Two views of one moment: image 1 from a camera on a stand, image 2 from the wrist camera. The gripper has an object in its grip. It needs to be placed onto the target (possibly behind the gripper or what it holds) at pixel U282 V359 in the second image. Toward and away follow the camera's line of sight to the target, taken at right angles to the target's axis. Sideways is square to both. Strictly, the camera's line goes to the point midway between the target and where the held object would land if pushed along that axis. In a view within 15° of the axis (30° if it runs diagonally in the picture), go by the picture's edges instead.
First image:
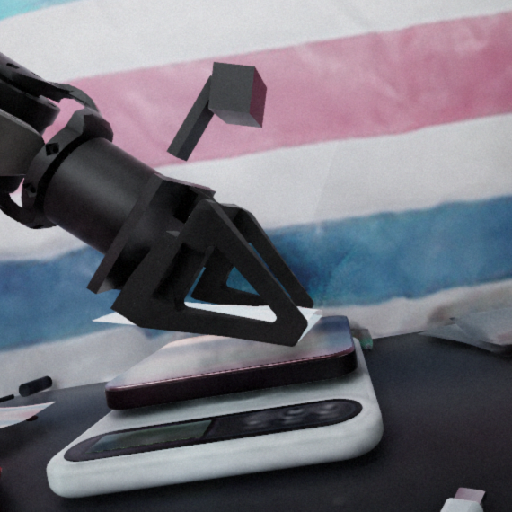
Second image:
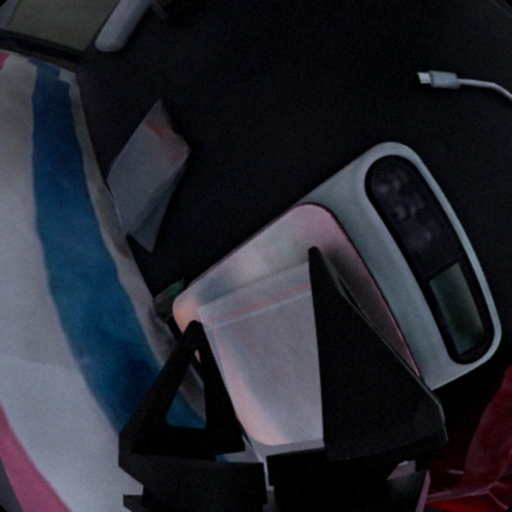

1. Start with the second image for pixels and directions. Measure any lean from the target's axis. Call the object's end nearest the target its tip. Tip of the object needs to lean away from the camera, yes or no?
No

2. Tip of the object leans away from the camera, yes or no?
Yes

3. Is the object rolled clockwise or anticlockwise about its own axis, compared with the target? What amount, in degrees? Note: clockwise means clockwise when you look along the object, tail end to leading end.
1° clockwise

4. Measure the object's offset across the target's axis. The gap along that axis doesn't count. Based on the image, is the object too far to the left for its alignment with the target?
No

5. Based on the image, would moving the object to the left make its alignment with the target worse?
No

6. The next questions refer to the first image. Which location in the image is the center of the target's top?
(244, 344)

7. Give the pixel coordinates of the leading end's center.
(221, 318)

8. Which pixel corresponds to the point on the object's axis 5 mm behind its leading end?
(221, 309)

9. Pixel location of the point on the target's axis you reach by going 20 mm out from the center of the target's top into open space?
(239, 311)

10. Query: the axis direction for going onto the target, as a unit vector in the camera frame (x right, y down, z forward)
[0.16, 0.99, 0.02]

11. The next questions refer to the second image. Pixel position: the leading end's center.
(291, 388)

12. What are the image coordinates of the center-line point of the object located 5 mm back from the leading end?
(286, 391)

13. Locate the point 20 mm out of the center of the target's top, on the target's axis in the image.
(267, 378)

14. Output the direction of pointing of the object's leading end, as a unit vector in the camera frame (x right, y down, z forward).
[0.54, 0.10, 0.83]

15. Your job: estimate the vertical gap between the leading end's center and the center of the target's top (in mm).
19

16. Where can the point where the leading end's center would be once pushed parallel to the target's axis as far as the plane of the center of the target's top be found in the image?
(303, 368)

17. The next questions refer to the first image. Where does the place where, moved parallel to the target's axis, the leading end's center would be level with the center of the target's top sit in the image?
(226, 349)
